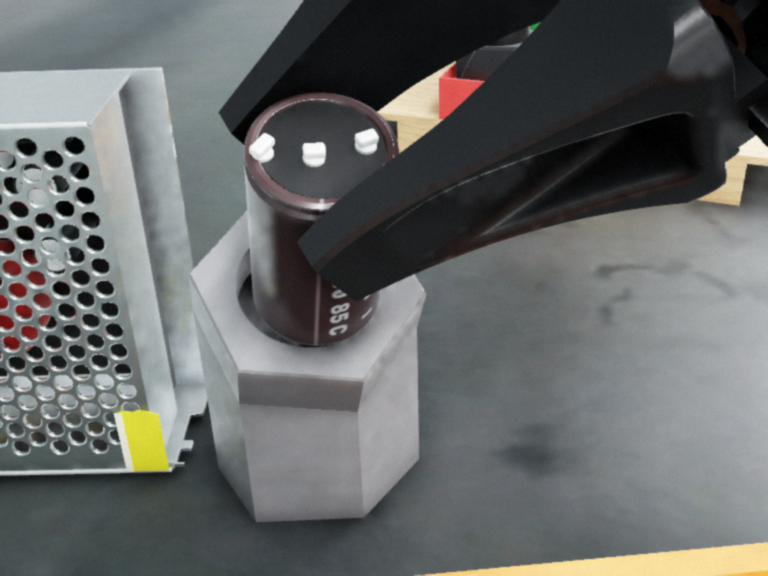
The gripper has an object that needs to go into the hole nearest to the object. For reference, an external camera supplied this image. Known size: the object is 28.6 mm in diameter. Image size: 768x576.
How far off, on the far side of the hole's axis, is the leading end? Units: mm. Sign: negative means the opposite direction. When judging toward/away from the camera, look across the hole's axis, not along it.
-4
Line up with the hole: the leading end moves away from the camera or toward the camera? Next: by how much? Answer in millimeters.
4 mm away
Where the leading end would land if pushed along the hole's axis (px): (315, 297)
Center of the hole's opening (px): (308, 283)
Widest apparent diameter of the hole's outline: 146 px
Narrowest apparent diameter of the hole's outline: 123 px
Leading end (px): (316, 293)
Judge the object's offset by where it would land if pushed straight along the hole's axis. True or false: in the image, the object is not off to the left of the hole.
True
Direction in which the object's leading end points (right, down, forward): [-0.08, 0.54, 0.84]
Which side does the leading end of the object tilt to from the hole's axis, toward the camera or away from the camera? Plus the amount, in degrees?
1° toward
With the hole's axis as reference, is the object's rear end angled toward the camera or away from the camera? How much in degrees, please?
1° away
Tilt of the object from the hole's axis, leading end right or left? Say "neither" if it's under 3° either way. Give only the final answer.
neither
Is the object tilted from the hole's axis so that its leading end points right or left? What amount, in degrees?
1° right
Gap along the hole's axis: 2 mm
